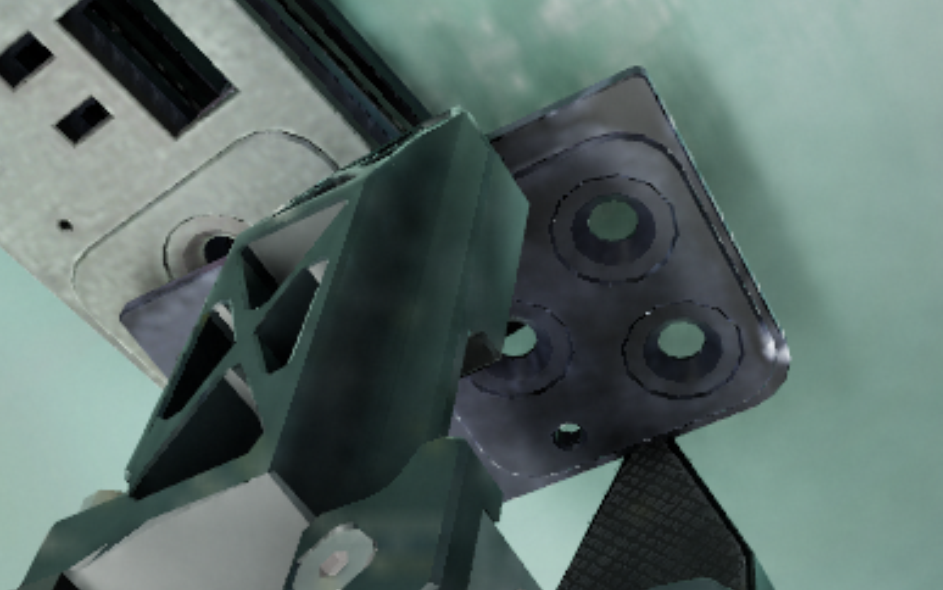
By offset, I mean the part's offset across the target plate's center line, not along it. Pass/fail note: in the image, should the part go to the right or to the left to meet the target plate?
To the left
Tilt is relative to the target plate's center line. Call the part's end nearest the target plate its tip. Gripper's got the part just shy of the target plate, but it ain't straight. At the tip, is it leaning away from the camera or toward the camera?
Away
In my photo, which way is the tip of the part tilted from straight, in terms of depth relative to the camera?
Away from the camera
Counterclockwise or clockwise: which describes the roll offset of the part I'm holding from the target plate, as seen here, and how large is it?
Clockwise, 9°.
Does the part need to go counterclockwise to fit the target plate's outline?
Yes
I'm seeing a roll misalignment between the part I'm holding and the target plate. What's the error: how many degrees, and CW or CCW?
9° CW
